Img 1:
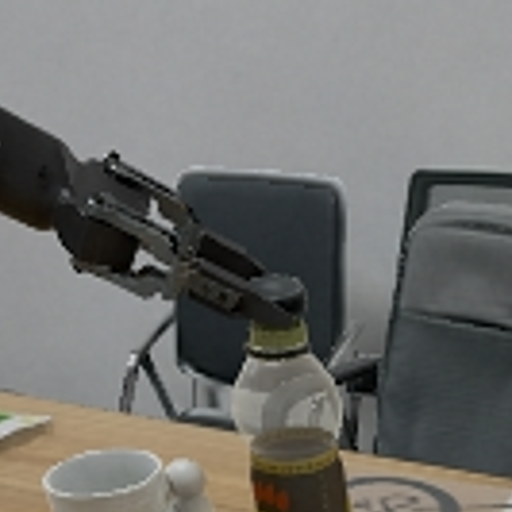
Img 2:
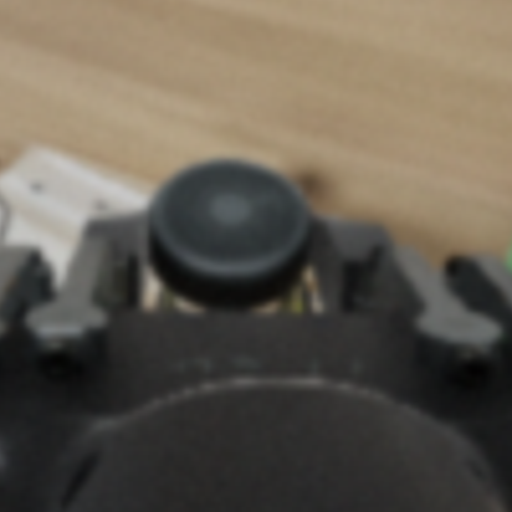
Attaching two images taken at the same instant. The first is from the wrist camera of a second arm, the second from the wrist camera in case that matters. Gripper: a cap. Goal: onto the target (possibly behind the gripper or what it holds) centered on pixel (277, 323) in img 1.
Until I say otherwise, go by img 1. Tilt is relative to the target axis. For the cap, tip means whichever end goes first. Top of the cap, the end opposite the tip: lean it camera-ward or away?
Away
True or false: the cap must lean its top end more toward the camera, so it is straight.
False
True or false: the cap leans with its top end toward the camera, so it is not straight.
True
